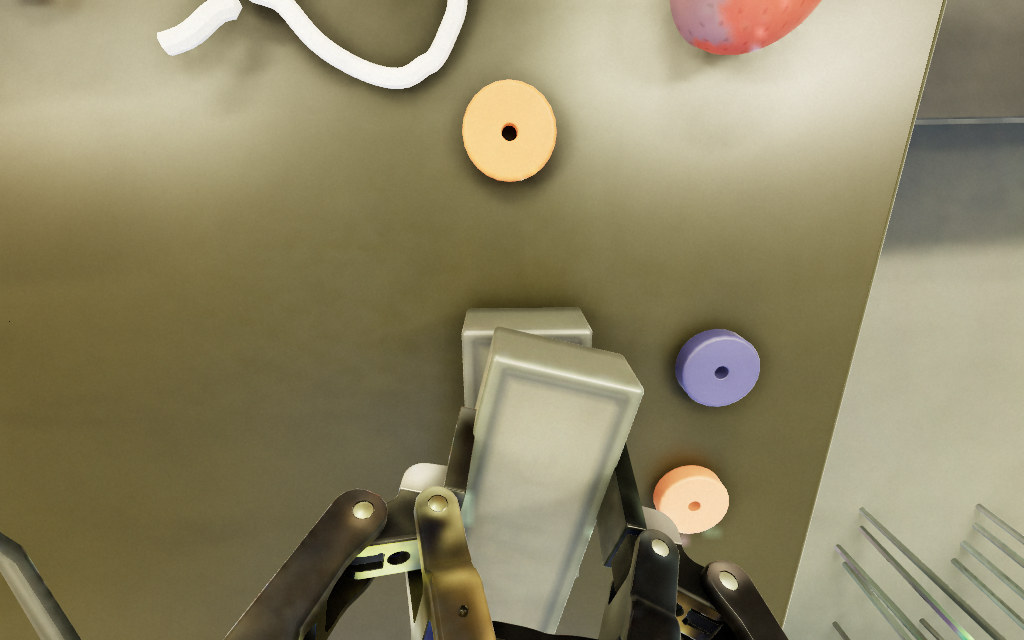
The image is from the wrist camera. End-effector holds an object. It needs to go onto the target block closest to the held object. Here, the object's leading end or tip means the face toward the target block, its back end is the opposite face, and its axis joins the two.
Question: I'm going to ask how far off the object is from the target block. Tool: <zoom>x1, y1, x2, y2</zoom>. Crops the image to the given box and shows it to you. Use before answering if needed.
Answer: <zoom>290, 210, 710, 630</zoom>
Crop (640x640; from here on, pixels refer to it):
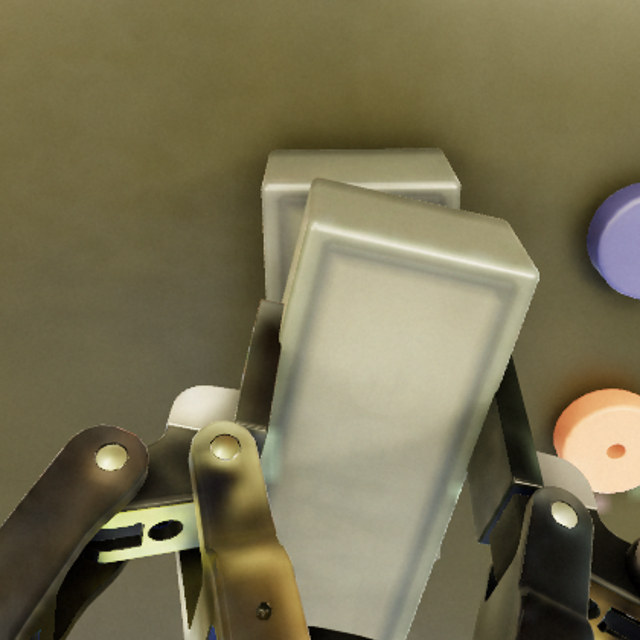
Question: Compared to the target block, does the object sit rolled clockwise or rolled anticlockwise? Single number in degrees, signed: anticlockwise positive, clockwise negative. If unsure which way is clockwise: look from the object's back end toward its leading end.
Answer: -14
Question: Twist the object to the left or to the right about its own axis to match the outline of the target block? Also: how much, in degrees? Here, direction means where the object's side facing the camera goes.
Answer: Left, 14 degrees
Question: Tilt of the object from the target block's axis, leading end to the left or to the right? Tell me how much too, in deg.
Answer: Right, 1 degree
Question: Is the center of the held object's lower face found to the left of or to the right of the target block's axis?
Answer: Left
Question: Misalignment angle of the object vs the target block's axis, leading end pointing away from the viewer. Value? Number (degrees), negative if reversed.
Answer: 1
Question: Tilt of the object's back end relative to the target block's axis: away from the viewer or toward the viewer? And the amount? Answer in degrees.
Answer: Toward, 1 degree
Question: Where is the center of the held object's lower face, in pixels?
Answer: (350, 404)
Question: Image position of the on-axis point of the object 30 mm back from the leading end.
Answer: (353, 485)
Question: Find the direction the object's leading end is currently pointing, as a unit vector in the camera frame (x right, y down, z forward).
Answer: [0.00, -0.31, 0.95]
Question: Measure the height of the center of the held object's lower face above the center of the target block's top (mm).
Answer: 3.4 mm
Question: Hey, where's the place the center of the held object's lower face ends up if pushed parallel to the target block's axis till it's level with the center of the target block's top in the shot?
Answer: (350, 396)
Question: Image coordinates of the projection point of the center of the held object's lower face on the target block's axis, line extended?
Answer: (361, 402)
